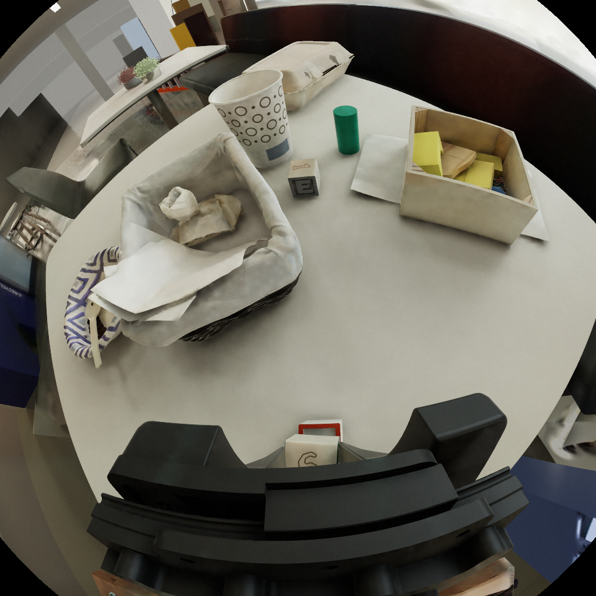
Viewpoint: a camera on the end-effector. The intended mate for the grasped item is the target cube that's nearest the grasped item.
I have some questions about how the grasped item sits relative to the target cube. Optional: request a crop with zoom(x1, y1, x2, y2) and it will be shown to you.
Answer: zoom(270, 410, 370, 510)
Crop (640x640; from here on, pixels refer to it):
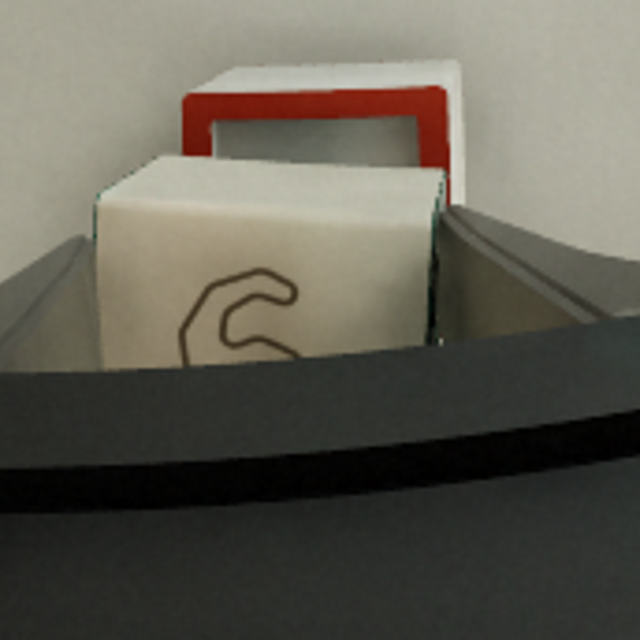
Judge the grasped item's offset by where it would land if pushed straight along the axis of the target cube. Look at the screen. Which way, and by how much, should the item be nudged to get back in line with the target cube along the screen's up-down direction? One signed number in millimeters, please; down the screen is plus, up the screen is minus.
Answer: -7.0 mm
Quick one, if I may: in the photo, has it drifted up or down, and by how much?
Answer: Down, 7.0 mm
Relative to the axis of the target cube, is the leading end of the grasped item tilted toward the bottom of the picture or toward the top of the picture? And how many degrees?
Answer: 0°
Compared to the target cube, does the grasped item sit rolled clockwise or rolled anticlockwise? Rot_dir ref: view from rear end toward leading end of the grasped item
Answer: clockwise
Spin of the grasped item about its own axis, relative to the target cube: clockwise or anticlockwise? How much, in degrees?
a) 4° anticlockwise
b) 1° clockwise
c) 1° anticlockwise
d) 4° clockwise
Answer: d
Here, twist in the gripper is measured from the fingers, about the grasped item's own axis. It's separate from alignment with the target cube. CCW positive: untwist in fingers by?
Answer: +7°
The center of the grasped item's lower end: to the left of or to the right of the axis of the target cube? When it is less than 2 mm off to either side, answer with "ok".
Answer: ok
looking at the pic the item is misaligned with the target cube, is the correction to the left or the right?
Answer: to the right
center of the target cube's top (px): (316, 217)
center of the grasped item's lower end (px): (298, 293)
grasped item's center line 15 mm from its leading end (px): (278, 326)
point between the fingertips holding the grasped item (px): (258, 258)
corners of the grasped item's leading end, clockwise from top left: (163, 152), (449, 166), (434, 428), (150, 409)
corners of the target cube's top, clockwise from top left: (179, 91), (449, 83), (456, 339), (186, 341)
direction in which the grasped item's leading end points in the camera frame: [0.19, 0.36, 0.91]
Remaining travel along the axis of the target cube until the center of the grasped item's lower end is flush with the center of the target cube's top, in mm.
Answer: Can't tell exactly when looking along the axis: roughly 4 to 25 mm. A look from the side would settle it.
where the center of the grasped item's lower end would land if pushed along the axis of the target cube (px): (309, 277)
